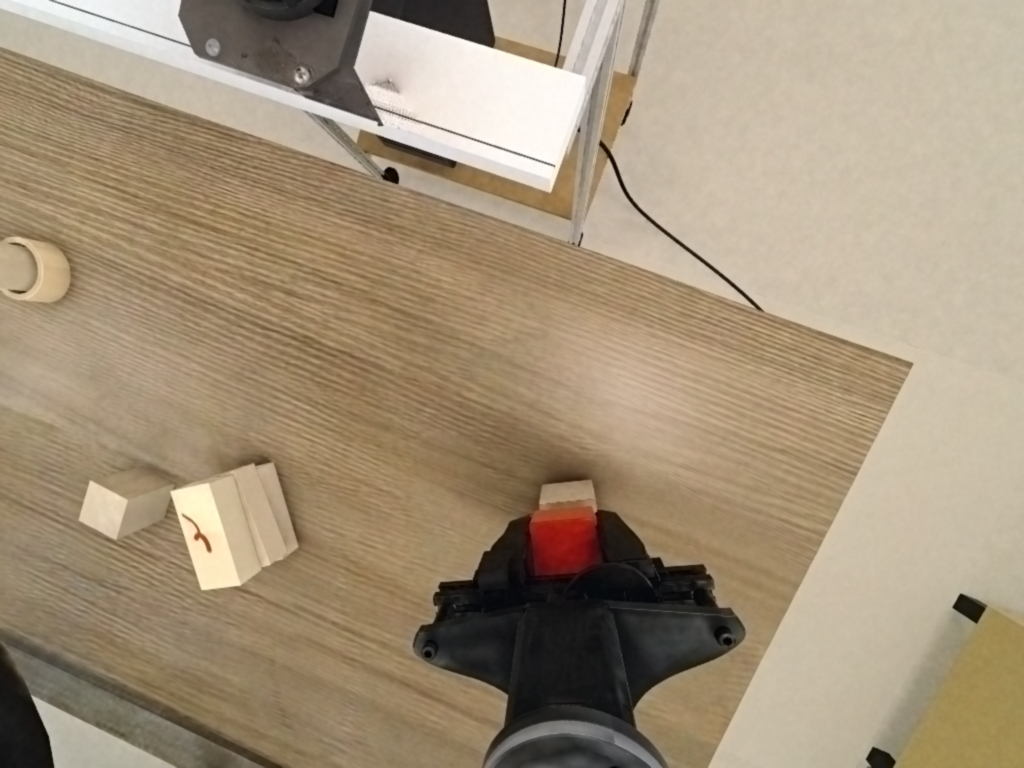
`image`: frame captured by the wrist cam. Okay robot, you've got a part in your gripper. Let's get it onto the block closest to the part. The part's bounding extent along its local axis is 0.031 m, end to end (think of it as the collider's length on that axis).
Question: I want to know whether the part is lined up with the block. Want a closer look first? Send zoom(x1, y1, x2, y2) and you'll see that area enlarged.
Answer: zoom(500, 460, 670, 630)
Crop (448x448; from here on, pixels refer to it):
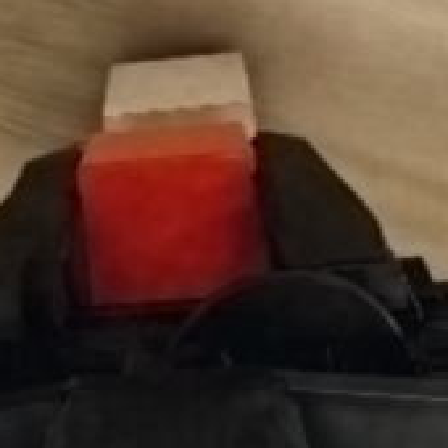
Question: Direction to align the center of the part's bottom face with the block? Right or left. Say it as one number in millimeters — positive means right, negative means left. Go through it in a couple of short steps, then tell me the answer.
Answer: Leading end at [176, 203], block at [186, 175]
Gap along the axis ≈ 11.3 mm
Pushed straight on, it lands at [174, 175]
Its miss has a component of 11.0 px left
Scale that way ≈ 4.96 px/mm
Offset = 11.0 / 4.96 = 2.2 mm
Answer: 2.2
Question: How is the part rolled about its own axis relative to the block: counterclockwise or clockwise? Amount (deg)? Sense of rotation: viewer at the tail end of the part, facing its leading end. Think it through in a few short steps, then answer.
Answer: Across its leading end, its midline runs from [99, 208] to [254, 197]
Matched to the block, that would run from [99, 209] to [254, 196]
So it's rolled about 1° clockwise
Answer: Clockwise, 1°
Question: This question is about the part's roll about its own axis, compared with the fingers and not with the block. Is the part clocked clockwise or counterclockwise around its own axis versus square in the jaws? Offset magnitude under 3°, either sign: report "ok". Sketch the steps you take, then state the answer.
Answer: Across its leading end, its midline runs from [99, 208] to [254, 197]
Square in the fingers, that would run from [99, 209] to [254, 196]
So it's rolled about 0°
Answer: ok
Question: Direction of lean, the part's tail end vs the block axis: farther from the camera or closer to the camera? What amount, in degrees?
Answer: Closer, 14°
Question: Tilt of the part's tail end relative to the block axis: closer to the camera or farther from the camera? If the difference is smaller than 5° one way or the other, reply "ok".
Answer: Closer
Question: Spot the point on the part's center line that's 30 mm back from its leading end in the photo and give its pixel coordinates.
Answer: [174, 248]
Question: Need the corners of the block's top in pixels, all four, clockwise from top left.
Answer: [101, 115], [252, 100], [271, 236], [121, 248]
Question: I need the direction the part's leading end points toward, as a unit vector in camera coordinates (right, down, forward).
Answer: [0.15, 0.15, 0.98]
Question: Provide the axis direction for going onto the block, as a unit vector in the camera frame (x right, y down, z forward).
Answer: [0.12, -0.09, 0.99]
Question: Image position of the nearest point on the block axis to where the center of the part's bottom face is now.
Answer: [187, 203]
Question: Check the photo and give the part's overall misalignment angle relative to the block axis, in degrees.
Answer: 14°
